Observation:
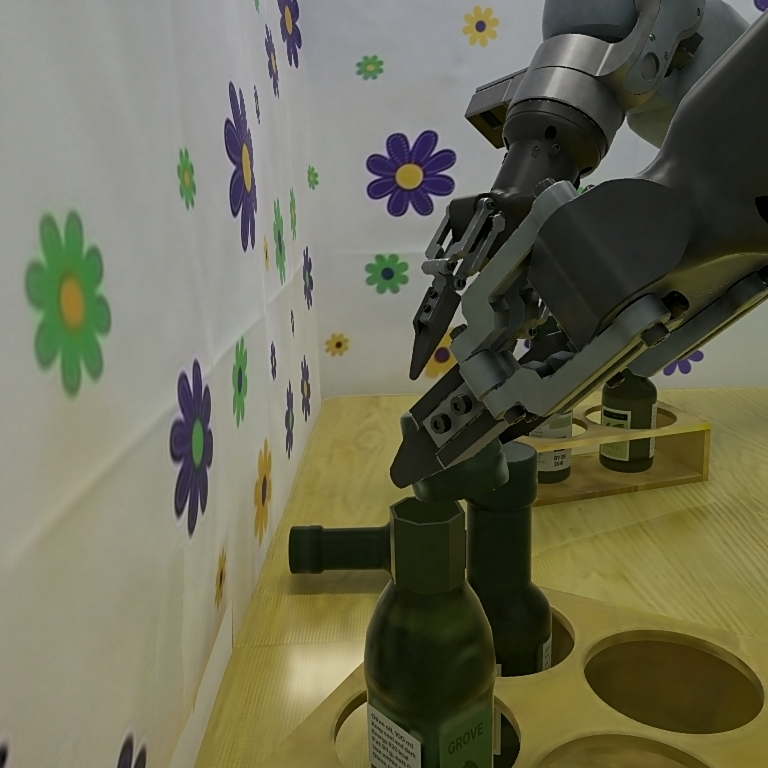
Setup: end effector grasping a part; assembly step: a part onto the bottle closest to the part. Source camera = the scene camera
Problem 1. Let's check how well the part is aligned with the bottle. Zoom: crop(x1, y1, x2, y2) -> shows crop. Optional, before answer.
crop(370, 430, 620, 680)
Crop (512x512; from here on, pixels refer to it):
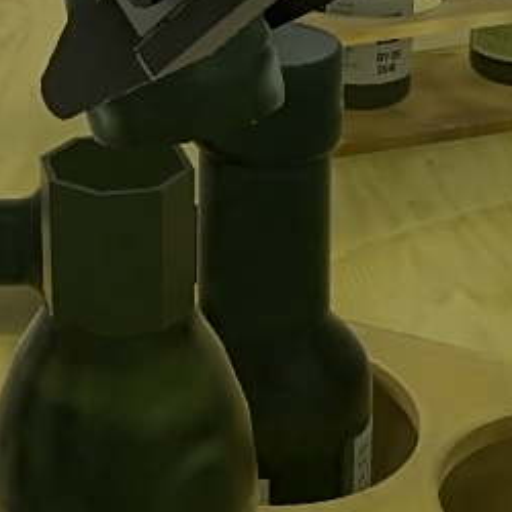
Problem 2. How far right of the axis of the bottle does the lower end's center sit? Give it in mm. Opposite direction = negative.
12.2
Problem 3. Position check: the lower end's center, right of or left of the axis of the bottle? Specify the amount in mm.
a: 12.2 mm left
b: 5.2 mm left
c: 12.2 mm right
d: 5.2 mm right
c
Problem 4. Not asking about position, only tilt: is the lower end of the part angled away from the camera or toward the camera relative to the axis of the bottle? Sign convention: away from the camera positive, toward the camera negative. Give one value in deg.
-10
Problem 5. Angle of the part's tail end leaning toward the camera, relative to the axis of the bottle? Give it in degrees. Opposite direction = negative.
-10
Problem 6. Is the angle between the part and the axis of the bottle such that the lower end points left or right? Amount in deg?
right, 12 deg
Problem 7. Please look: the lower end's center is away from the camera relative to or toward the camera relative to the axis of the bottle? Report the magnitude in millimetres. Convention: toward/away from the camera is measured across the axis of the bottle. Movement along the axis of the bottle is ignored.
toward, 9.4 mm
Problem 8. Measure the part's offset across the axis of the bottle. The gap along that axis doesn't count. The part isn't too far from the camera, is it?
No, it isn't.
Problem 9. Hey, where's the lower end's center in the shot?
(190,123)
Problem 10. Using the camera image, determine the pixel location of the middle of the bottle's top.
(115,162)
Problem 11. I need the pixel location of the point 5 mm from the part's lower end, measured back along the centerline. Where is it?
(183,93)
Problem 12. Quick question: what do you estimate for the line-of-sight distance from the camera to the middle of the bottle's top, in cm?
27.7 cm
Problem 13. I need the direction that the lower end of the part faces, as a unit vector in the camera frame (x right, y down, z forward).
[0.22, 0.97, 0.06]
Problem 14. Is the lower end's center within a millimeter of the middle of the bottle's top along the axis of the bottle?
no
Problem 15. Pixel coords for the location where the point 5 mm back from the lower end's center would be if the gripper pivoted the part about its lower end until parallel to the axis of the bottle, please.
(189,94)
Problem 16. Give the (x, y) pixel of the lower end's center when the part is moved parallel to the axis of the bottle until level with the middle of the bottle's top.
(190,186)
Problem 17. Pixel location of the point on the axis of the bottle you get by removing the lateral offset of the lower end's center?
(114,102)
